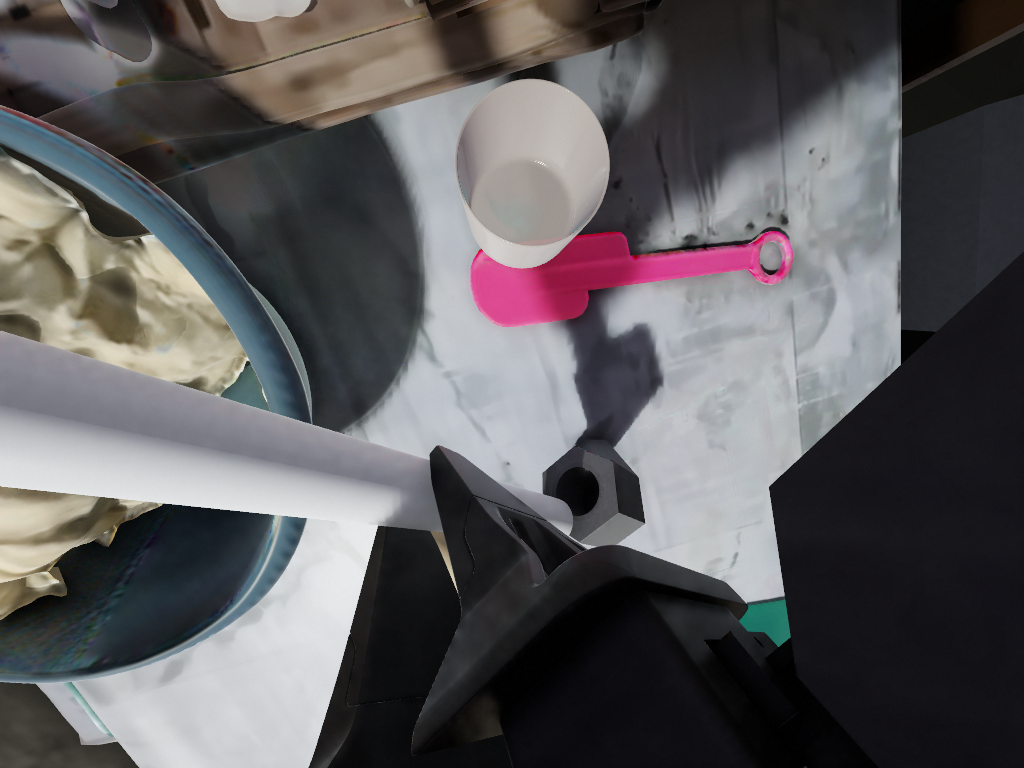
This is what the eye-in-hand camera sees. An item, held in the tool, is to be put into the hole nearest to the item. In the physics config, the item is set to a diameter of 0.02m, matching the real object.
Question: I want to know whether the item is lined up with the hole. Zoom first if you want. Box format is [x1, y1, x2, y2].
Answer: [480, 460, 650, 630]
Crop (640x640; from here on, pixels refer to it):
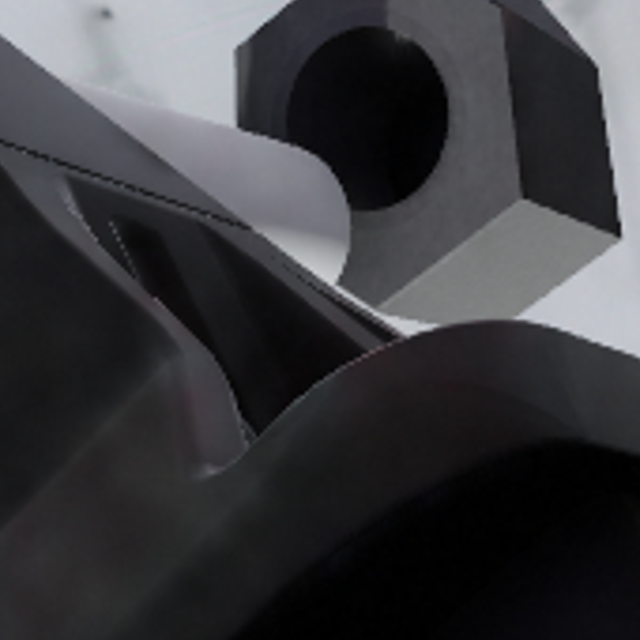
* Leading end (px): [279, 227]
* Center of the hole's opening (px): [364, 116]
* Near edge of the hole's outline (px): [445, 140]
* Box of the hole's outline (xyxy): [286, 26, 448, 210]
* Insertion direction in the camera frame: [0.60, 0.41, 0.69]
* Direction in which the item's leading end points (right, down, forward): [0.58, 0.39, 0.72]
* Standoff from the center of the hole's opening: 3.2 mm
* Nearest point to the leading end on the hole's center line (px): [352, 111]
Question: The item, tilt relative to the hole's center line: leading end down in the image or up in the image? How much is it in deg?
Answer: 1.6° up
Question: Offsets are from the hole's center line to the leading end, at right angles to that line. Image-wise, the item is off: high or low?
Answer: Low
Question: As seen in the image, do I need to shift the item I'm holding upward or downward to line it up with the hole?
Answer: upward
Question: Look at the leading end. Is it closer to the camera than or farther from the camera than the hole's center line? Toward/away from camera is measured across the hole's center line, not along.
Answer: Farther
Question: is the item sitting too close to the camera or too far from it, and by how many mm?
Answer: too far from the camera, 5.6 mm
